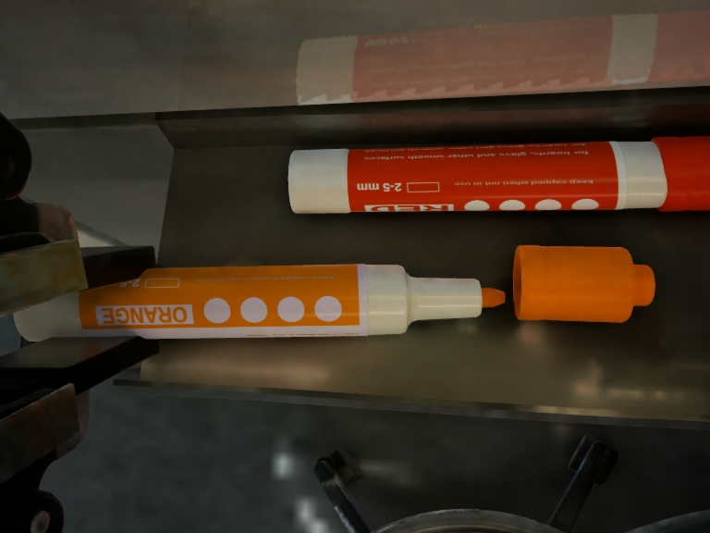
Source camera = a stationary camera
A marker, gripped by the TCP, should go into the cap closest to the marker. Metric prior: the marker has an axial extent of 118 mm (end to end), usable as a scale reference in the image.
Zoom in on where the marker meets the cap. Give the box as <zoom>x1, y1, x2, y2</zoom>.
<zoom>390, 190, 550, 350</zoom>
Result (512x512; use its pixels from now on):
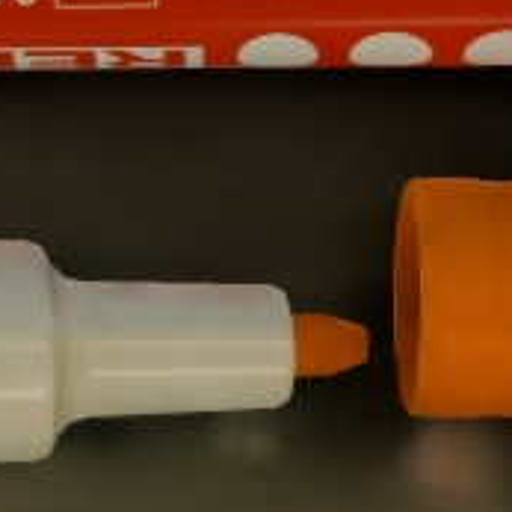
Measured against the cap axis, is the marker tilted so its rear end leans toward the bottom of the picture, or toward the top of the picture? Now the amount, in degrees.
3 deg down
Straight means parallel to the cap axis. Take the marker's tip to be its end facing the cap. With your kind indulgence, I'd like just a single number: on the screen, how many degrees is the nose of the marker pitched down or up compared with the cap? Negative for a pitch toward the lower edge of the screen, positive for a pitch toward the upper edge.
+3°
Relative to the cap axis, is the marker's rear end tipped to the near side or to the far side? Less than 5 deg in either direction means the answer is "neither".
Near side
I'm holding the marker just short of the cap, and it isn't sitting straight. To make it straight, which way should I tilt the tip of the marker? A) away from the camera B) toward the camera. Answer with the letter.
B
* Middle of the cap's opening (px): x=407, y=296
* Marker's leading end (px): x=365, y=344
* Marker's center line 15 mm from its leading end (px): x=169, y=351
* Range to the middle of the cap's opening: 15.4 cm
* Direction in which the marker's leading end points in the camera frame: [1.00, -0.03, 0.02]
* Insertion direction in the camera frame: [0.99, 0.01, -0.14]
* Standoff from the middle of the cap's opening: 3.0 mm
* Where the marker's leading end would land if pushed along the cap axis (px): x=406, y=344
